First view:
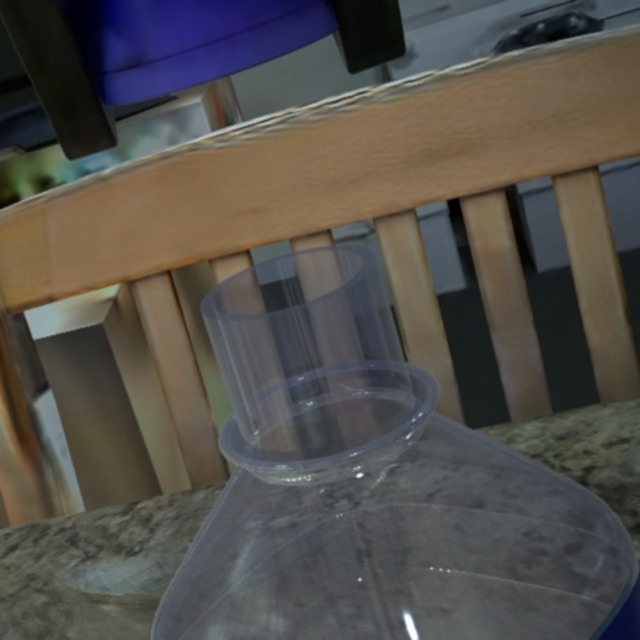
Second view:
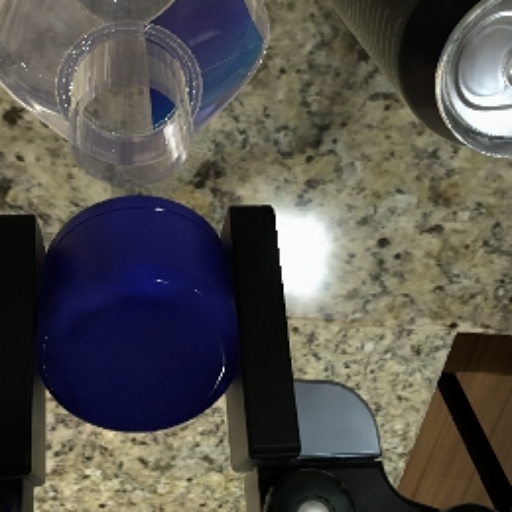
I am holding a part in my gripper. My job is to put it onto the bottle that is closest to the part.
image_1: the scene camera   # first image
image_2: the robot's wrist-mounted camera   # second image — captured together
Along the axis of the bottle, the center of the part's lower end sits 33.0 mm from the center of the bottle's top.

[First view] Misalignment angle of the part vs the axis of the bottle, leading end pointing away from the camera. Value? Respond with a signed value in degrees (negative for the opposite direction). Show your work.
If it were straight, the part would be seen about 82° from end-on
It's seen about 84° from end-on
Its tail end leans 84 - 82 = 2° away from the camera, so its leading end points toward the camera
Answer: -2
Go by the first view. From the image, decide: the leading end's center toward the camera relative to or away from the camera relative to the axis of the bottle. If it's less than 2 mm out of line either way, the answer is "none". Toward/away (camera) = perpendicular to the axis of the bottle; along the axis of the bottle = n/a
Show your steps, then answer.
The first view: leading end at [221, 63], bottle at [286, 281]
The second view: leading end at [136, 274], bottle at [130, 134]
Let g be the gap along the axis, d the offset away from the first view's camera, and s the offset to the right in the first view
s ≈ 0.1 mm
In the first view it looks 28.4 mm out along the axis: 0.95 g + 0.31 d = 28.4
In the second view it looks 23.7 mm out along the axis: 0.46 g - 0.89 d = 23.7
Solving: g = 33.0 mm, d = -9.6 mm
Answer: Toward
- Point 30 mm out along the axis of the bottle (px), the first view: [224, 75]
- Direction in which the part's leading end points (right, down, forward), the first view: [0.32, 0.90, 0.28]
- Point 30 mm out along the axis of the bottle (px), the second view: [134, 217]
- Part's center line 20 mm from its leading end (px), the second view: [139, 354]
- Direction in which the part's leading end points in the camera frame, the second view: [-0.07, -0.43, 0.90]
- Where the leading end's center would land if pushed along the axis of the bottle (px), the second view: [132, 174]
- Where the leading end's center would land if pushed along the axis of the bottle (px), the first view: [293, 302]
